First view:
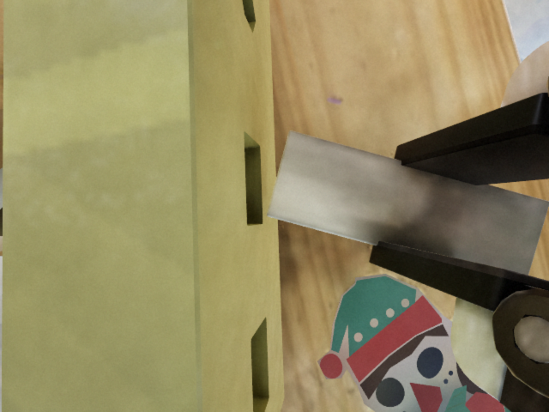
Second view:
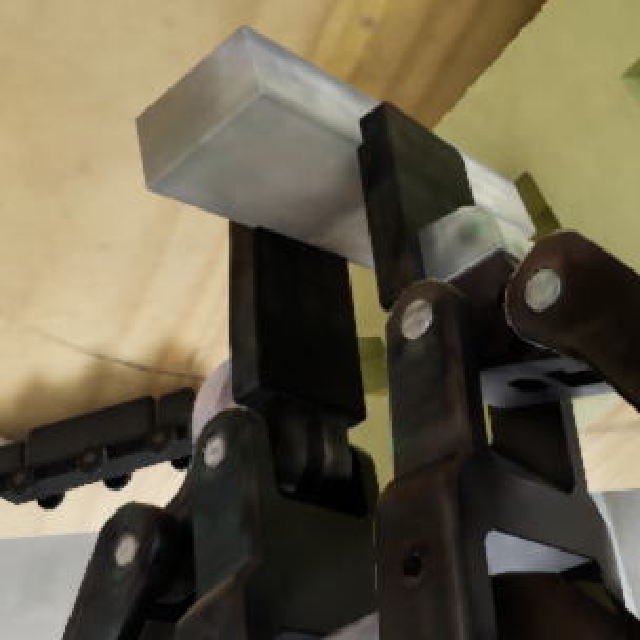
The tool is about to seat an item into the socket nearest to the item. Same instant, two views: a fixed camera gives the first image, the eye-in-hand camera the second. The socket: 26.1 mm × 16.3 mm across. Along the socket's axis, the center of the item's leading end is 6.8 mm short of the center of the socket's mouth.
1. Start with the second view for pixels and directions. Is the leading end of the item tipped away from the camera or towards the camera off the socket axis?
Away

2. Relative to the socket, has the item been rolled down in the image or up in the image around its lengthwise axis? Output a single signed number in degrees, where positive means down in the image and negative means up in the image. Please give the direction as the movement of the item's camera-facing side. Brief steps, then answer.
Across its leading end, its midline runs from (435, 270) to (524, 204)
Matched to the socket, that would run from (435, 269) to (525, 205)
So it's rolled about 2° up in the image
So: -2

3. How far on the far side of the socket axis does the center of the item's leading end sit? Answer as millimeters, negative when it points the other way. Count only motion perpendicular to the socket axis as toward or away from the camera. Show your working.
The second view: leading end at (479, 237), socket at (508, 236)
The first view: leading end at (277, 175), socket at (254, 181)
Let g be the gap along the axis, d the offset away from the second view's camera, and s the offset downward in the second view
s ≈ -0.6 mm
In the second view it looks 6.1 mm out along the axis: 0.66 g + 0.75 d = 6.1
In the first view it looks 7.0 mm out along the axis: 0.96 g + 0.17 d - 0.23 s = 7.0
Solving: g = 6.8 mm, d = 2.2 mm
So: 2.2

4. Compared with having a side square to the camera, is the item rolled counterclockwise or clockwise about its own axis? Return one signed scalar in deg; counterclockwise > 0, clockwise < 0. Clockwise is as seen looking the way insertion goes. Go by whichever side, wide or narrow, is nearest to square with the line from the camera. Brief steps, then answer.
Across its leading end, its midline runs from (435, 270) to (524, 204)
Square to the camera, that would run from (454, 292) to (504, 184)
So it's rolled about 35° clockwise
So: -35

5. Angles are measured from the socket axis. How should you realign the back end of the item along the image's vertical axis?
Tilt it down

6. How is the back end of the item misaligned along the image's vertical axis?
Tilted up

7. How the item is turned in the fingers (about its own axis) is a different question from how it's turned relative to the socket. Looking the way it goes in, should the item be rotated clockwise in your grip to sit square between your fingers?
Yes

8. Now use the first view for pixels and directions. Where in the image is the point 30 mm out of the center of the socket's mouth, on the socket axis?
(358, 174)

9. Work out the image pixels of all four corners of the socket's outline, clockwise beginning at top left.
(243, 130), (260, 145), (262, 223), (247, 226)

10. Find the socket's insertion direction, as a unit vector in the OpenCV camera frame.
[-0.97, 0.05, 0.22]

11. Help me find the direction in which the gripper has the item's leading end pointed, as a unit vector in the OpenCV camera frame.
[-0.97, -0.26, -0.01]

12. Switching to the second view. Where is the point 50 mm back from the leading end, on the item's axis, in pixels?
(313, 160)

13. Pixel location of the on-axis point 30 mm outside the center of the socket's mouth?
(405, 252)

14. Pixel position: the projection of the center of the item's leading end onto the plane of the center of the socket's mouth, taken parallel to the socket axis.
(501, 234)

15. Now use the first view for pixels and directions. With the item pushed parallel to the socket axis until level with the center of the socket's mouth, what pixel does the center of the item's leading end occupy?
(255, 177)
